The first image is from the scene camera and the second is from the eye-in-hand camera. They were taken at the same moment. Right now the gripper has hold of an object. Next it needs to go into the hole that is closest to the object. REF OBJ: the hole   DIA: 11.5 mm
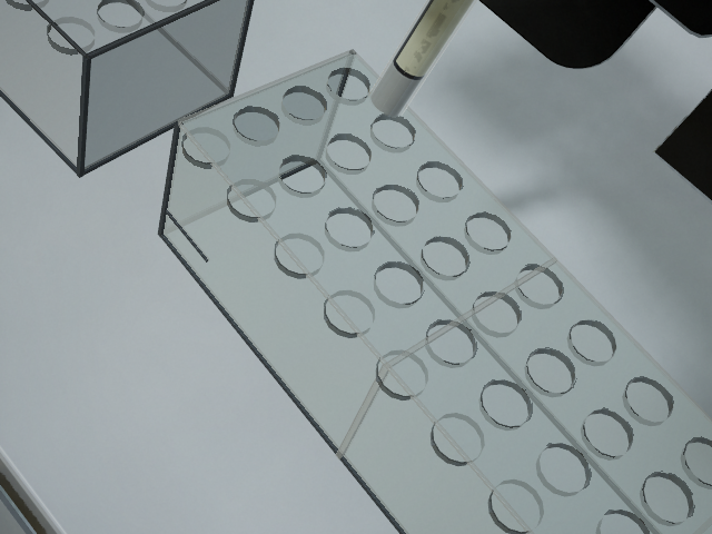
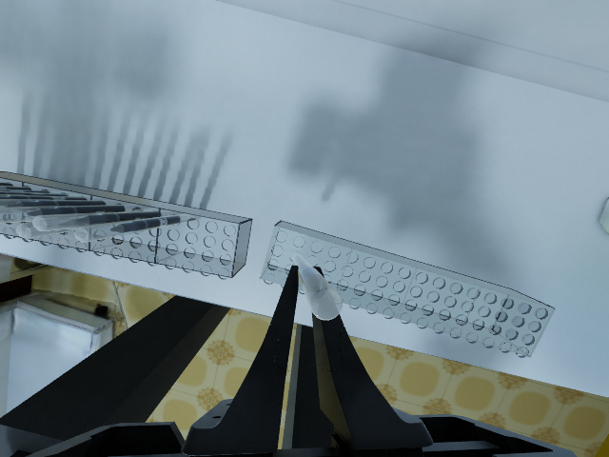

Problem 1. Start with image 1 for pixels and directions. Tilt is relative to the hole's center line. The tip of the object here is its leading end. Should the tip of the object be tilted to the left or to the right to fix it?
The tip should be tilted to the right.

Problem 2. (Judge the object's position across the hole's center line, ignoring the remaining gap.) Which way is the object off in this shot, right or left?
It's off to the right.

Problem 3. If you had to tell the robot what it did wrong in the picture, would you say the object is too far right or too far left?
I'd say it's too far right.

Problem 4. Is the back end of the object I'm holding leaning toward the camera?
No.

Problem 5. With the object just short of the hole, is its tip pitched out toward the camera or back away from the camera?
Out toward the camera

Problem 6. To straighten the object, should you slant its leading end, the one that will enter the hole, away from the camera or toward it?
away
